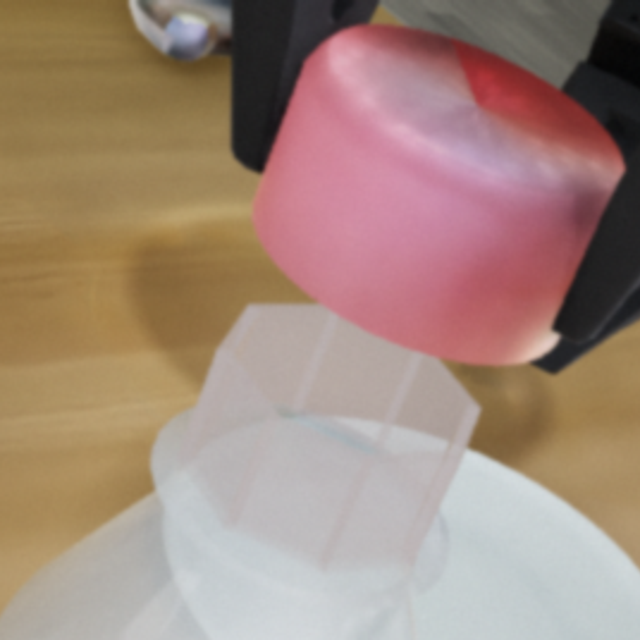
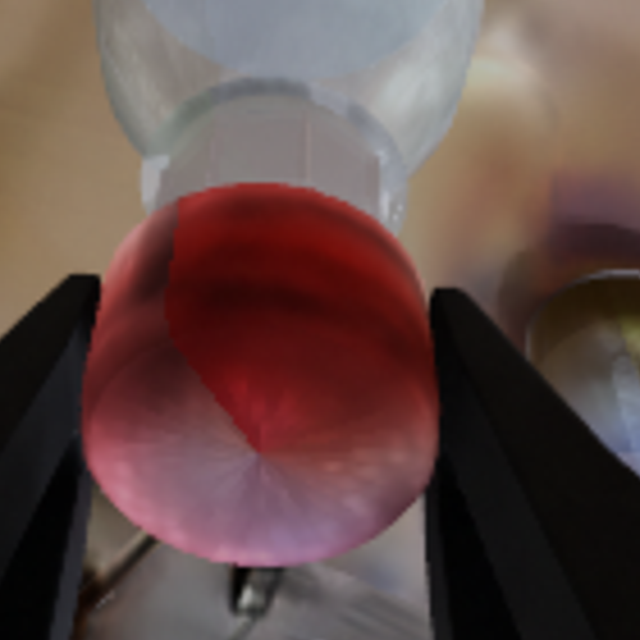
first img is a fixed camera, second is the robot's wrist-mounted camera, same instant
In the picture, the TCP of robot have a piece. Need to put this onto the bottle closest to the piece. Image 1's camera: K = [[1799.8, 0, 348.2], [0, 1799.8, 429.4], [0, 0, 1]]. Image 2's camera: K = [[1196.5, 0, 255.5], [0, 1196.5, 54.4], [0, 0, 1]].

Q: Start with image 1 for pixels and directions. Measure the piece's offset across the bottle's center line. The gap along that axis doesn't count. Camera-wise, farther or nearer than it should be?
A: Farther
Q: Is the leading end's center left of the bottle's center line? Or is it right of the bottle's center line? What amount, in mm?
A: Right, 0.8 mm
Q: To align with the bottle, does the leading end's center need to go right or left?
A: Left
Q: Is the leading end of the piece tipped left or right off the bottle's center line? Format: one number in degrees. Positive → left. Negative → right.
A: 1
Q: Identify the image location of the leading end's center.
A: (409, 262)
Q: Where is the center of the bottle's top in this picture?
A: (351, 378)
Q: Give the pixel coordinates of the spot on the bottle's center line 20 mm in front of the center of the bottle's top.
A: (425, 202)
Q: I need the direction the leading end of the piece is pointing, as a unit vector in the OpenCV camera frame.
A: [-0.35, 0.78, 0.52]
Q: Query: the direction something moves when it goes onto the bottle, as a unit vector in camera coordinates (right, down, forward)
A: [-0.34, 0.78, 0.52]
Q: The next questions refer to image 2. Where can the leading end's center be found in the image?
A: (264, 316)
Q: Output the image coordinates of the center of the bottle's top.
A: (267, 275)
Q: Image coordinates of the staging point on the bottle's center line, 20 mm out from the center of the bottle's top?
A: (259, 415)
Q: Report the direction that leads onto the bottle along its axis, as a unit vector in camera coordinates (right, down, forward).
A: [0.05, -0.50, 0.86]
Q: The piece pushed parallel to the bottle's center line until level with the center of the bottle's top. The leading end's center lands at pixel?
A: (268, 241)
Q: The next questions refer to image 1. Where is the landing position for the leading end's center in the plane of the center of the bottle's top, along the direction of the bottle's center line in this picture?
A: (367, 360)
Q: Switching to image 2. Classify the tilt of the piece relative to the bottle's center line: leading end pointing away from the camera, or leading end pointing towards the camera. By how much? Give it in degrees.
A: 0°
